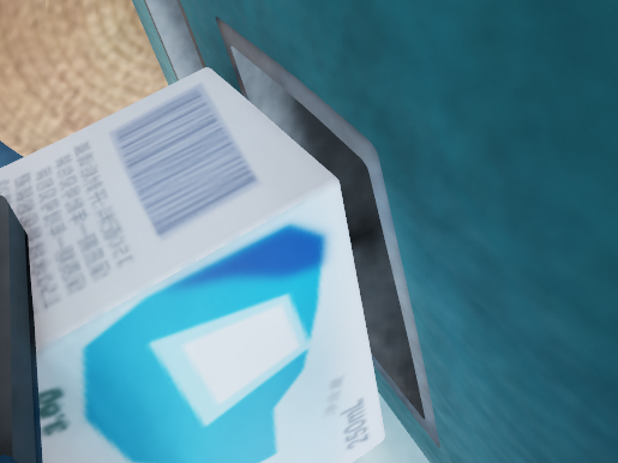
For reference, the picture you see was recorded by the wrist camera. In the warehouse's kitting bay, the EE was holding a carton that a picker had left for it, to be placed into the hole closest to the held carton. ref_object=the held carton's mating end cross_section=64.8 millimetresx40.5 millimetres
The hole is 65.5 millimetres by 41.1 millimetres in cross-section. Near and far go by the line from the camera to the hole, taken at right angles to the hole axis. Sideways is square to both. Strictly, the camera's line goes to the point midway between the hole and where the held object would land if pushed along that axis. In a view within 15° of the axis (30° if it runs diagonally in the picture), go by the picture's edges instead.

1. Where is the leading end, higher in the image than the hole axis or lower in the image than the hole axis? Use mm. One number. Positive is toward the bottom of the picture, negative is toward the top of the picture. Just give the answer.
0.0
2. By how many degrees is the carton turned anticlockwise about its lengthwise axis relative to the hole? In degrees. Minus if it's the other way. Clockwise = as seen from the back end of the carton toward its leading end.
0.2
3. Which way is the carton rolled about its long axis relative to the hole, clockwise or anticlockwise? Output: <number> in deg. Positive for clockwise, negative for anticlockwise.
-0.2
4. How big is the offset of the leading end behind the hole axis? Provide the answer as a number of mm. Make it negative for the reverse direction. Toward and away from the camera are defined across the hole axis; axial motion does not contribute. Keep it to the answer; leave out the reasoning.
2.3
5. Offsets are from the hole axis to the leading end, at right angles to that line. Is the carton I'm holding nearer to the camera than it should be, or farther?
It's farther than it should be.
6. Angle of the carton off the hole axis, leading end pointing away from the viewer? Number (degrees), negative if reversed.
4.8
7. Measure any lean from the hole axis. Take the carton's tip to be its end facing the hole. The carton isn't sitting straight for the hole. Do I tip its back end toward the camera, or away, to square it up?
Away
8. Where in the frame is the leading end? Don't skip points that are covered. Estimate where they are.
[299, 252]
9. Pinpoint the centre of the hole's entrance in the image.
[328, 234]
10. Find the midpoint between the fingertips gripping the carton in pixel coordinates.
[42, 386]
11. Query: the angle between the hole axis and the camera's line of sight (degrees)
77.1 degrees
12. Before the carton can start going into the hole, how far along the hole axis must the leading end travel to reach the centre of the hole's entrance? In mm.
5.7 mm
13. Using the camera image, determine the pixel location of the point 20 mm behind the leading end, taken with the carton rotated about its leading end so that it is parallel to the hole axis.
[201, 309]
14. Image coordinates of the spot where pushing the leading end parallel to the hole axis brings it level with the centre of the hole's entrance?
[326, 236]
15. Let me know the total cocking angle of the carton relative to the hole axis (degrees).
4.8 degrees
